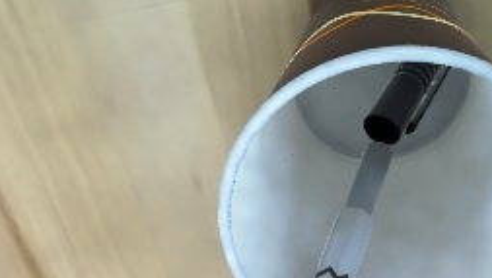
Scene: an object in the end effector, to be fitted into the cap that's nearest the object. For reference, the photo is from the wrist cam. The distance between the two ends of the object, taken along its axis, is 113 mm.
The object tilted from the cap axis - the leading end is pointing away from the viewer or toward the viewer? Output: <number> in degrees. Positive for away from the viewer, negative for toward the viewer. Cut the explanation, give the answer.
4
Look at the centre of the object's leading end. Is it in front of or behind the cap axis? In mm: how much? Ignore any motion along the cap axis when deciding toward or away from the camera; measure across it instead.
Behind, 3.9 mm
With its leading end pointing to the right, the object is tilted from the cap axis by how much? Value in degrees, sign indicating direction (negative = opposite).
-8
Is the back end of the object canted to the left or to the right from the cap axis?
Right
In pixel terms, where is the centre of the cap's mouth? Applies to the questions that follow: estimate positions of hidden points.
(381, 130)
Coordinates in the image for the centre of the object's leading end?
(378, 152)
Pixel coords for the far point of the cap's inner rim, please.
(375, 140)
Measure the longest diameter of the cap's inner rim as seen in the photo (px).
34 px
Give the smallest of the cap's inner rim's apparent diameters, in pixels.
23 px
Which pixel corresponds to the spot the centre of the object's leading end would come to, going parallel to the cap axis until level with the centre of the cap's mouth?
(385, 142)
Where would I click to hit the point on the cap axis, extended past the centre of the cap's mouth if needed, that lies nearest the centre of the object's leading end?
(375, 140)
